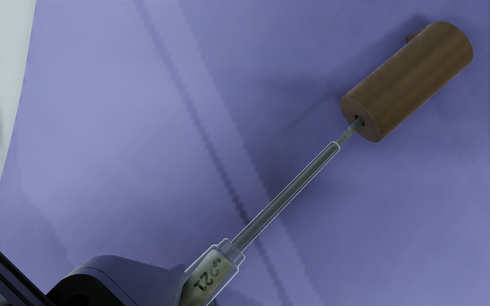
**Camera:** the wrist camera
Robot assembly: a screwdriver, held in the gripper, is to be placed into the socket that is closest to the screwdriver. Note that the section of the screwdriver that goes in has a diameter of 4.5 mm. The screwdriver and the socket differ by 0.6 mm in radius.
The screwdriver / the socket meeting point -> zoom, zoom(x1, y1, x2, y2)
zoom(290, 80, 400, 190)
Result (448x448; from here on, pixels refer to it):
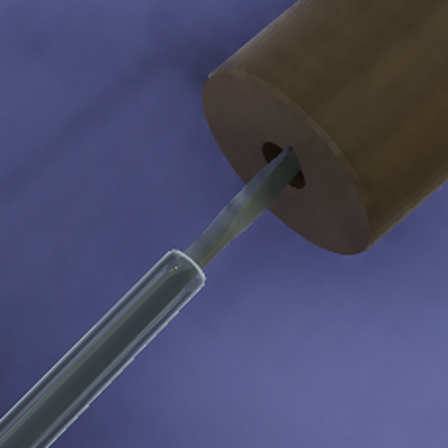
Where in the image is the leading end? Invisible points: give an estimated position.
(295, 156)
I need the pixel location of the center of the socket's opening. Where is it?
(283, 165)
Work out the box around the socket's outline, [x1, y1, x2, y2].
[262, 142, 305, 188]
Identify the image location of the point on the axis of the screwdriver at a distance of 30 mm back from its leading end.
(69, 387)
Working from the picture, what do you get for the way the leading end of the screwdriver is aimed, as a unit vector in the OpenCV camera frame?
[0.71, -0.69, 0.16]
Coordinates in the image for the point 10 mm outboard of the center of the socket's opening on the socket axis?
(207, 229)
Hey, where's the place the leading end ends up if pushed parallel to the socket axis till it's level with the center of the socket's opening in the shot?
(320, 136)
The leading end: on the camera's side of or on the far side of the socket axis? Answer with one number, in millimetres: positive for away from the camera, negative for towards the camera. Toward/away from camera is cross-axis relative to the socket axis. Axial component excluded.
-11
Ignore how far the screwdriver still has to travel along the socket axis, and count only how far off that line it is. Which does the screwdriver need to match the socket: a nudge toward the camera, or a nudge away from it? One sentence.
It needs a nudge away from the camera.
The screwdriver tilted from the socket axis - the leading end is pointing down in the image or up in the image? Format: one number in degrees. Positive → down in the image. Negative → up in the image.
-5
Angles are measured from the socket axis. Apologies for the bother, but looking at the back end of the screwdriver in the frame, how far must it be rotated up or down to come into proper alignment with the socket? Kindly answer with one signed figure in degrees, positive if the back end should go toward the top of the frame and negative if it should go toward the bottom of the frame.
+5°
